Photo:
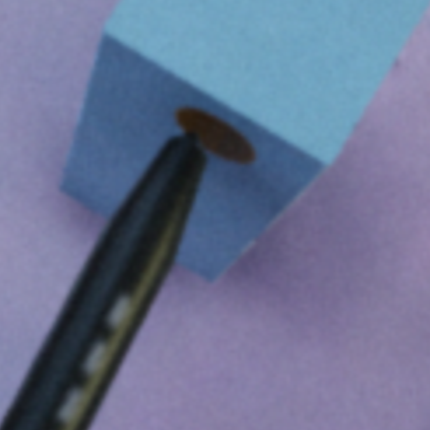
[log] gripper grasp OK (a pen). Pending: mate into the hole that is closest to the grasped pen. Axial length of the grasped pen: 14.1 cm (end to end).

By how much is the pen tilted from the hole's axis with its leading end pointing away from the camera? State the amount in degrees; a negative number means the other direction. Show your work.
If it were straight, the pen would be seen about 71° from end-on
It's seen about 74° from end-on
Its back end leans 74 - 71 = 3° further from the camera, so its leading end points nearer to the camera
Final answer: -3
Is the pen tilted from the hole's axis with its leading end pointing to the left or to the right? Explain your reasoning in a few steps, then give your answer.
Leading end at (197, 130)
30 mm back along its center line: (92, 332)
If it were straight, that would be at (77, 321)
The difference has a component of 18.5 px to the right
At about 7.78 px/mm, that's 18.5 / 7.78 = 2.4 mm
Its back end leans asin(2.4 / 30) = 5° that way, so its leading end points to the left
Final answer: left
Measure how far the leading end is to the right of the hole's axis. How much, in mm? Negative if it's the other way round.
-2.3
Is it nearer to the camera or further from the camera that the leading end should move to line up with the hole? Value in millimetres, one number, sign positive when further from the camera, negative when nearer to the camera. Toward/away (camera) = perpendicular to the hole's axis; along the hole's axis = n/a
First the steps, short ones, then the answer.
Leading end at (197, 130), hole at (214, 135)
Gap along the axis ≈ 1.4 mm
Pushed straight in, it lands at (202, 122)
Its miss has a component of 5.4 px nearer to the camera
Scale that way ≈ 2.55 px/mm
Offset = 5.4 / 2.55 = 2.1 mm
Final answer: 2.1
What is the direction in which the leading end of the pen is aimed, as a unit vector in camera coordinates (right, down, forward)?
[0.46, -0.88, 0.09]
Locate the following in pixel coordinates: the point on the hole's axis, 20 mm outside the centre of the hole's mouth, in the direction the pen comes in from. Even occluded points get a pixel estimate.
(136, 260)
